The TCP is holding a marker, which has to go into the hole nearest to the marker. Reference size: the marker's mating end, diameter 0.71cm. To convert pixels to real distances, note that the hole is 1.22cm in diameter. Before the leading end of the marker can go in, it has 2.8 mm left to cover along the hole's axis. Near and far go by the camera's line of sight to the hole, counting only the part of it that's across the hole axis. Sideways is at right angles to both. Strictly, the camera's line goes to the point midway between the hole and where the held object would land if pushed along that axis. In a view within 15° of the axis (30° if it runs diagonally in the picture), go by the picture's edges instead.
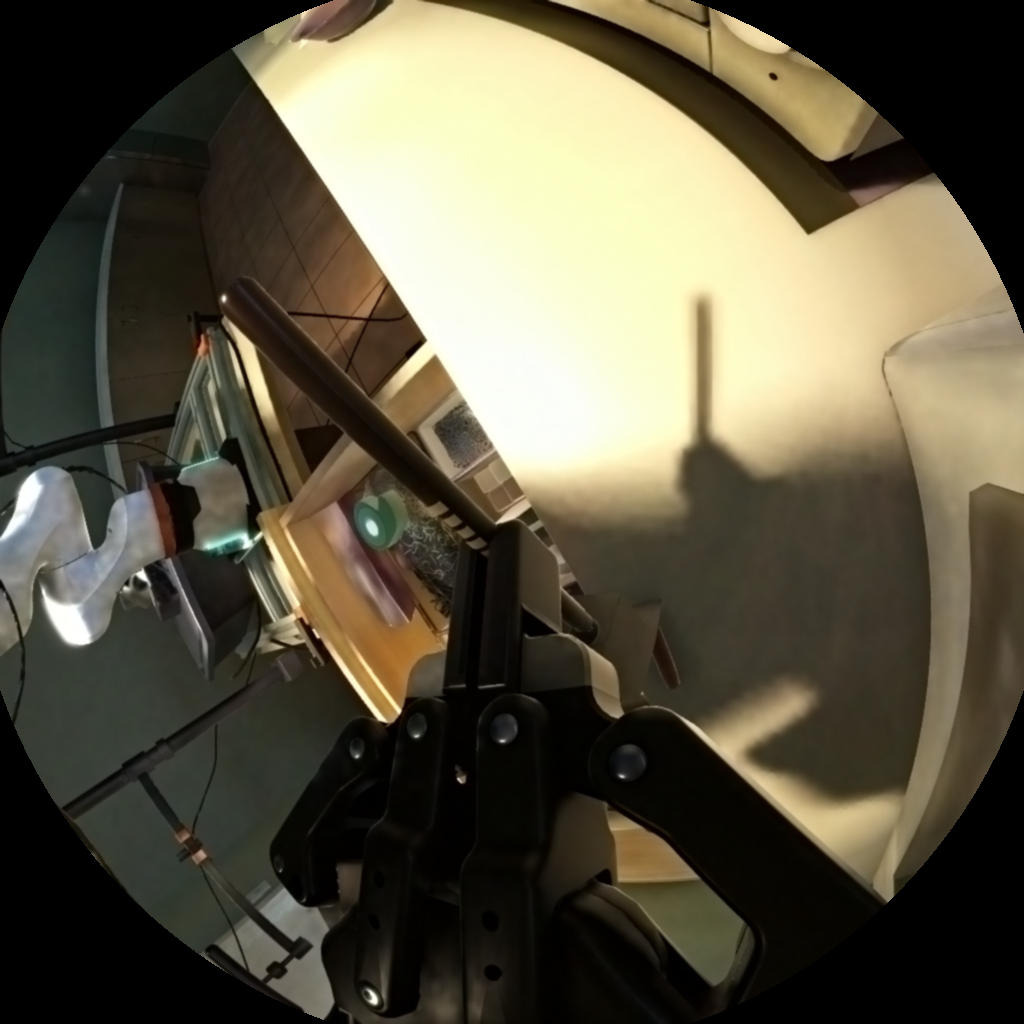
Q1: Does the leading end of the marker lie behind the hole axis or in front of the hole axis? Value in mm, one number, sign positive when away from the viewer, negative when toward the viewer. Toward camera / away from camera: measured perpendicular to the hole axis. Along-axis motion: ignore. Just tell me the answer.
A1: -3.8
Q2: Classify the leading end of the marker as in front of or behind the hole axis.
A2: in front
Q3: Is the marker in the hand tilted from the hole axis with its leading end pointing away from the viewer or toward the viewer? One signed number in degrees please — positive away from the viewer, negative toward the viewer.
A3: 14
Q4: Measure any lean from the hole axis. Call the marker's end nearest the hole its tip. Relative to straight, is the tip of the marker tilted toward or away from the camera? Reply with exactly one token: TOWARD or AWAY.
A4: AWAY
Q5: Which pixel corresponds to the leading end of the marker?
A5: (590, 629)
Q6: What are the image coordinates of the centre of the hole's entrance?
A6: (583, 634)
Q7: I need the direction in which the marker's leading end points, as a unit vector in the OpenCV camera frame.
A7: [0.53, 0.57, 0.63]
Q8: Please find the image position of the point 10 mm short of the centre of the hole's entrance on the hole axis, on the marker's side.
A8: (568, 619)
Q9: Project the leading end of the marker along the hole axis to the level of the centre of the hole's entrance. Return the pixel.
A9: (594, 633)
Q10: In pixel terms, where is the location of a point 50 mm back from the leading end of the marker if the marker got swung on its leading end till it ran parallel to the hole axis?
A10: (498, 531)
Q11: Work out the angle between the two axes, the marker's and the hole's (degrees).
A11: 14 deg
